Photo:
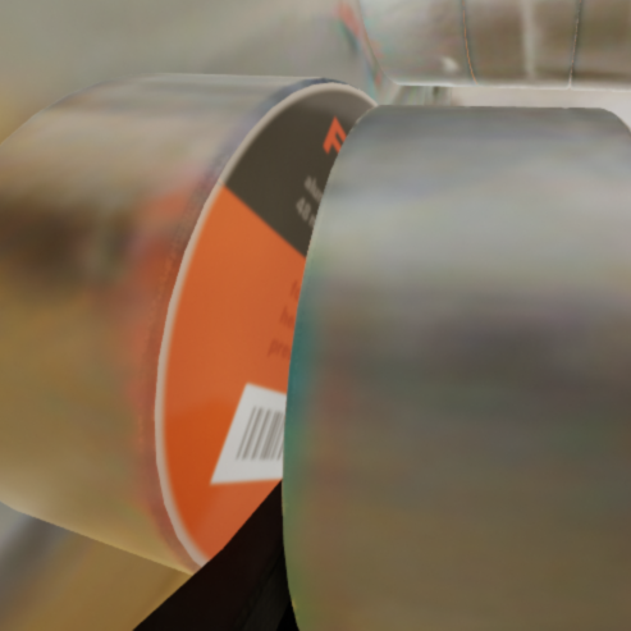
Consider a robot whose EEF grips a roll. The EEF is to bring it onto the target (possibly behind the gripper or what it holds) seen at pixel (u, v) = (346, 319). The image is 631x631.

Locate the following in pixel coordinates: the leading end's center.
(381, 350)
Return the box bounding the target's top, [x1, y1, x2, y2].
[155, 81, 416, 580]
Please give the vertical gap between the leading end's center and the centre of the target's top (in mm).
12.6 mm
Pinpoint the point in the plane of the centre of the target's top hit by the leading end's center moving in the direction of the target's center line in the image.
(340, 342)
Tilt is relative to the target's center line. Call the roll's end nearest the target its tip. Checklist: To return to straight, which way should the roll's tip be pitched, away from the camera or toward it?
The tip should be pitched 8° away from the camera.
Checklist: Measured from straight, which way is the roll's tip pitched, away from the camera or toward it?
The tip is pitched 8° toward the camera.
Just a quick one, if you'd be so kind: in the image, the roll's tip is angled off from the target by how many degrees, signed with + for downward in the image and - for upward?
+7°
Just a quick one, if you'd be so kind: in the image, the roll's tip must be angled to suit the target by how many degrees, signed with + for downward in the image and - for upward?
-7°
